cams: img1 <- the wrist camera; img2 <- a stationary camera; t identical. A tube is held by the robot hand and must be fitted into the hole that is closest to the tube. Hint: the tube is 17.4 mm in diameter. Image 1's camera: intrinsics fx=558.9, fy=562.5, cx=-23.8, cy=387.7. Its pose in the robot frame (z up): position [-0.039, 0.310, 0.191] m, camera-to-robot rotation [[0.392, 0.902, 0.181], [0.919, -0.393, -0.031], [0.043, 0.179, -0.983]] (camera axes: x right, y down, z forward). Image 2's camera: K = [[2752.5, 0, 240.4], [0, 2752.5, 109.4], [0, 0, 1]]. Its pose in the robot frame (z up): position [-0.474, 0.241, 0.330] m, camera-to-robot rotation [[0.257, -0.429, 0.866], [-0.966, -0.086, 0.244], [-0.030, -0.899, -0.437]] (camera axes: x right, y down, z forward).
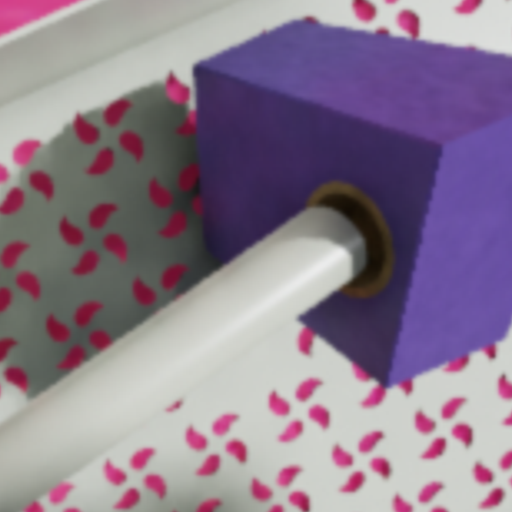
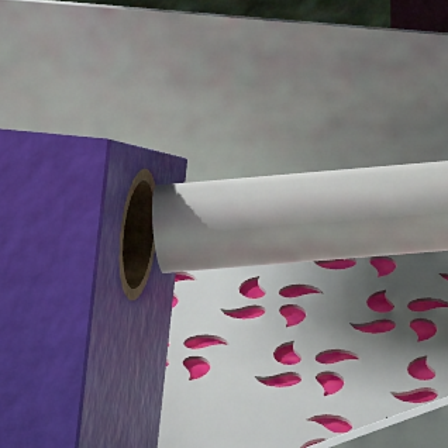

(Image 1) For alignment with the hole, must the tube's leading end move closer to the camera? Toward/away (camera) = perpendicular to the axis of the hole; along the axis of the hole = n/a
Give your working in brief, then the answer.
Image 1: leading end at (329, 243), hole at (344, 241)
Image 2: leading end at (160, 229), hole at (138, 234)
Let g be the gap along the axis, d the offset away from image 1's camera, and s the offset downward in image 1
s ≈ -1.0 mm
In image 1 it looks 2.6 mm out along the axis: 0.83 g + 0.55 d = 2.6
In image 2 it looks -1.5 mm across the axis (down is positive): 0.76 d - 0.66 s = -1.5
Solving: g = 5.0 mm, d = -2.8 mm
Final answer: no
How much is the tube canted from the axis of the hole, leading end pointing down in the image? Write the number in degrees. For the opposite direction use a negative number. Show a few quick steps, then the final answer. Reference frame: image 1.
Leading end at (329, 243)
50 mm back along its center line: (139, 375)
If it were straight, that would be at (113, 336)
The difference has a component of 46.4 px down in the image
At about 4.7 px/mm, that's 46.4 / 4.7 = 9.9 mm
Its back end leans asin(9.9 / 50) = 11° that way, so its leading end points up in the image
Final answer: -11
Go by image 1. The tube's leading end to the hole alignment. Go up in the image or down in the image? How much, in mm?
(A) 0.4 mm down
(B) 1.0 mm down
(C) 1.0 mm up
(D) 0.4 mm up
B
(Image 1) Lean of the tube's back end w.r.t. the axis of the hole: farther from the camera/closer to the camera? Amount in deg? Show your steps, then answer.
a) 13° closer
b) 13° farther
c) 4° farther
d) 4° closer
If it were straight, the tube would be seen about 58° from end-on
It's seen about 54° from end-on
Its back end leans 58 - 54 = 4° closer to the camera, so its leading end points farther from the camera
Final answer: d
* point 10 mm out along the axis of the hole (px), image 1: (301, 260)
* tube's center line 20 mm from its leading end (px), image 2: (259, 221)
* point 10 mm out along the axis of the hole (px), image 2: (187, 239)
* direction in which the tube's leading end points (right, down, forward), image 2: [-0.99, 0.09, 0.13]
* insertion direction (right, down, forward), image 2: [-0.97, -0.09, 0.24]
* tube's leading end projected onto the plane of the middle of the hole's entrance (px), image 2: (136, 226)
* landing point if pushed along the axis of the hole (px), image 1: (351, 233)
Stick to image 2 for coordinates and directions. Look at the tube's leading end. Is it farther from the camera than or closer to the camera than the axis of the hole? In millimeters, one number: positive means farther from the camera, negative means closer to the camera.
-2.7
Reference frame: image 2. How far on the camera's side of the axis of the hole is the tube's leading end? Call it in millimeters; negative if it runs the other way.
2.7
